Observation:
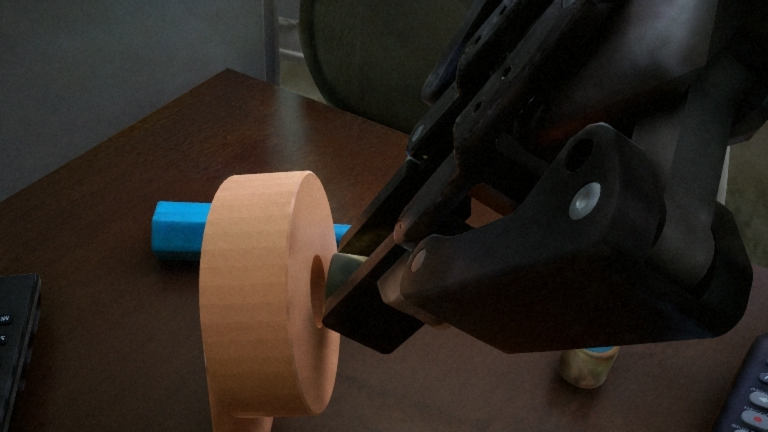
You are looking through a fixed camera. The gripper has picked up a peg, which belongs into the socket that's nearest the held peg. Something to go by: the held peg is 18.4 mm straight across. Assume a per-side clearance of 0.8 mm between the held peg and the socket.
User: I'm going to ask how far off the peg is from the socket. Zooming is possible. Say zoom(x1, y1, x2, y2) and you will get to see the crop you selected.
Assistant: zoom(240, 190, 410, 360)
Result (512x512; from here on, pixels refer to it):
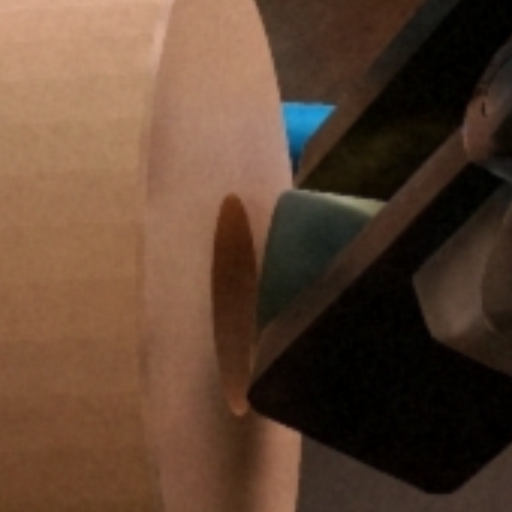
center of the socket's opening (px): [236, 303]
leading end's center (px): [266, 286]
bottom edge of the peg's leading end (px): [251, 386]
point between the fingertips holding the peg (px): [369, 321]
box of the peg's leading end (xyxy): [248, 187, 283, 385]
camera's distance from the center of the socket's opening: 19.2 cm
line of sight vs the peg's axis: 85°
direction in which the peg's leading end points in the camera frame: [-0.99, -0.14, 0.03]
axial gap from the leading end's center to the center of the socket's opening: 2.2 mm
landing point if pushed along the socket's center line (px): [243, 287]
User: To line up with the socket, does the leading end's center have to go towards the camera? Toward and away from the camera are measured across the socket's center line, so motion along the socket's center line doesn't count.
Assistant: yes
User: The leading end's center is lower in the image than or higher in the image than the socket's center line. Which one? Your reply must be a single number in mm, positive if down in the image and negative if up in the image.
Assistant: -1.4
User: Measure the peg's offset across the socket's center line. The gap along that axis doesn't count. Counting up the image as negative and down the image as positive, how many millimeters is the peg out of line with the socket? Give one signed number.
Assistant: -1.4 mm
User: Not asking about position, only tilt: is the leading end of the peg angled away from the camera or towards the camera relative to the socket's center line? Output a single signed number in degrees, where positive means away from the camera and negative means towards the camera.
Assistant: -6
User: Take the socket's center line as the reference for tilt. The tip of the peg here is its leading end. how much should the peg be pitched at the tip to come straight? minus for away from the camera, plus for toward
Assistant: -6°
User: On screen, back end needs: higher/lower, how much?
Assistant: Higher, 10°
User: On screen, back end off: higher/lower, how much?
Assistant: Lower, 10°
